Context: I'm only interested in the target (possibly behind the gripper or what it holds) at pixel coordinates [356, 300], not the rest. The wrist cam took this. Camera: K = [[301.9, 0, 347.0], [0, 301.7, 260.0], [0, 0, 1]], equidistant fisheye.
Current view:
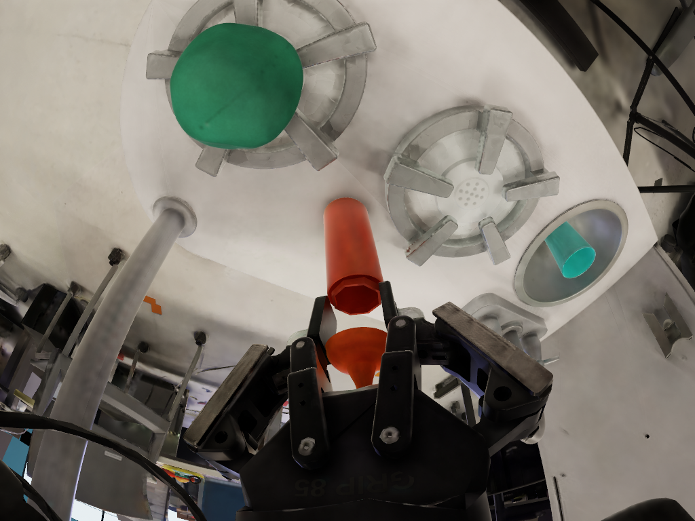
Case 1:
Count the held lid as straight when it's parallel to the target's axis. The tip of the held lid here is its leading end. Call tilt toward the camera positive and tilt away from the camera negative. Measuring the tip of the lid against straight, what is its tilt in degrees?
-3°
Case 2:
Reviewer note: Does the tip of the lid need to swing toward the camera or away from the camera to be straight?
The tip needs to swing 3° toward the camera.
